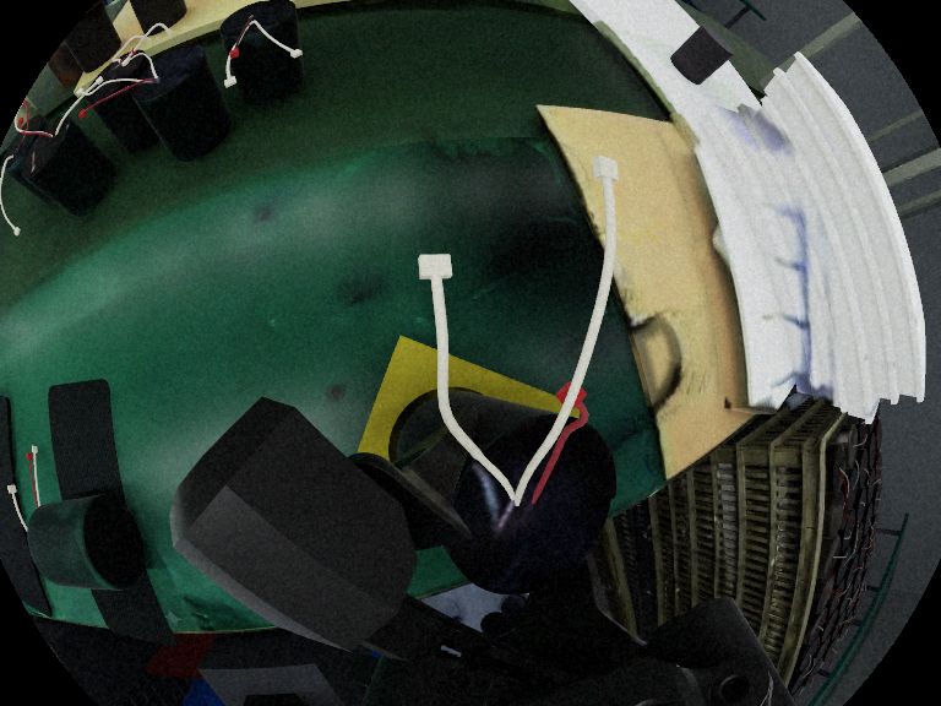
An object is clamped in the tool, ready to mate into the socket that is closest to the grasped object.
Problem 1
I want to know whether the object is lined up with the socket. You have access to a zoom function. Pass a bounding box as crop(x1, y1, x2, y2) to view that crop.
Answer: crop(290, 280, 640, 630)
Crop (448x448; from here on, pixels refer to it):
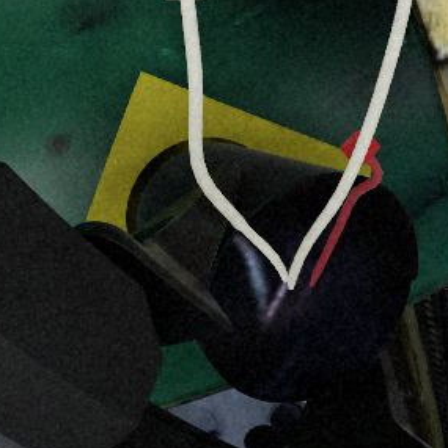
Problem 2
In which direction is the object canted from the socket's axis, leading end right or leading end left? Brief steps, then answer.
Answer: Leading end at (213, 220)
50 mm back along its center line: (256, 251)
If it were straight, that would be at (240, 241)
The difference has a component of 16.5 px right
At about 2.53 px/mm, that's 16.5 / 2.53 = 6.5 mm
Its tail end leans asin(6.5 / 50) = 7° that way, so its leading end points left
Final answer: left
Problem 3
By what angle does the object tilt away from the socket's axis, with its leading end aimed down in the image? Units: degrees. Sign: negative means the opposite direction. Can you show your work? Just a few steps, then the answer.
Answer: Leading end at (213, 220)
50 mm back along its center line: (256, 251)
If it were straight, that would be at (240, 241)
The difference has a component of 11.7 px down in the image
At about 2.52 px/mm, that's 11.7 / 2.52 = 4.6 mm
Its tail end leans asin(4.6 / 50) = 5° that way, so its leading end points up in the image
Final answer: -5
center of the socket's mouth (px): (209, 219)
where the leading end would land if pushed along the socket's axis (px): (210, 218)
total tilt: 9 degrees
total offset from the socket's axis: 0.6 mm
